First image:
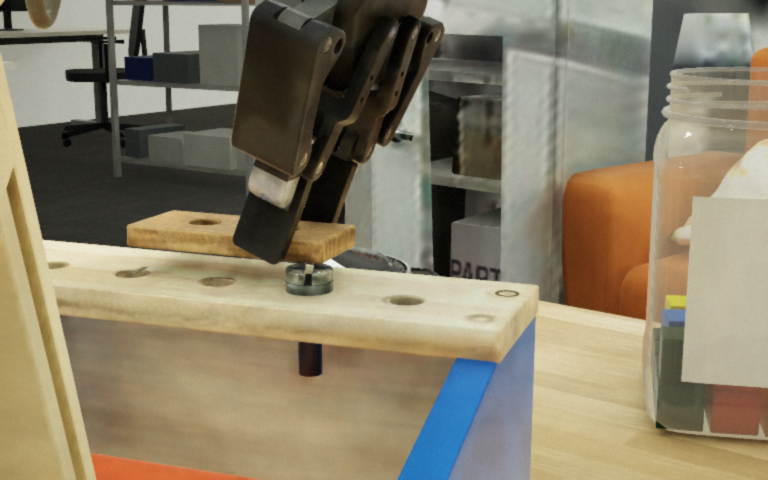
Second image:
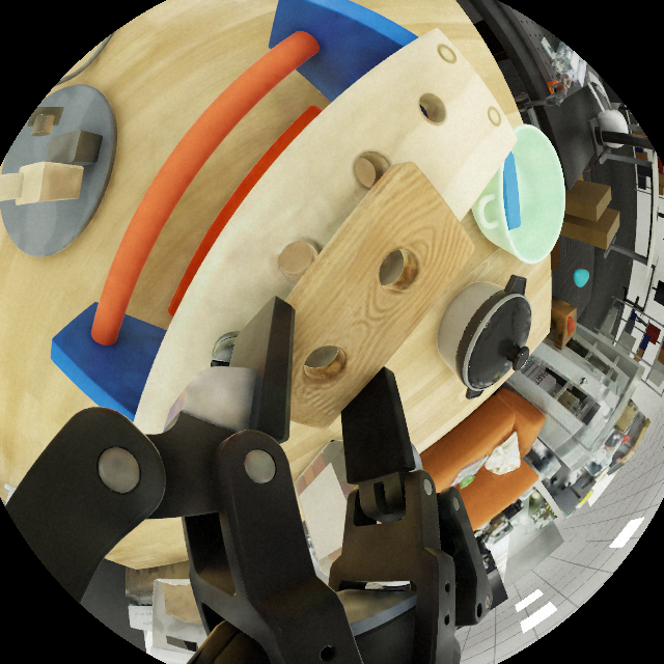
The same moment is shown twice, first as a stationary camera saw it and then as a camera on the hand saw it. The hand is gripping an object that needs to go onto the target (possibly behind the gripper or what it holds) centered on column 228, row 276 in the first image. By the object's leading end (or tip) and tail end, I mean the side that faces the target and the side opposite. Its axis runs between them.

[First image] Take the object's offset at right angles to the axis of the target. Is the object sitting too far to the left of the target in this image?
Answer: No
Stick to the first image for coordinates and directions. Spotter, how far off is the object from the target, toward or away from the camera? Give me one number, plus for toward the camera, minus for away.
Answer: -10.4 mm
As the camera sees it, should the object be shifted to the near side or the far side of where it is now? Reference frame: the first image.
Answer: the near side
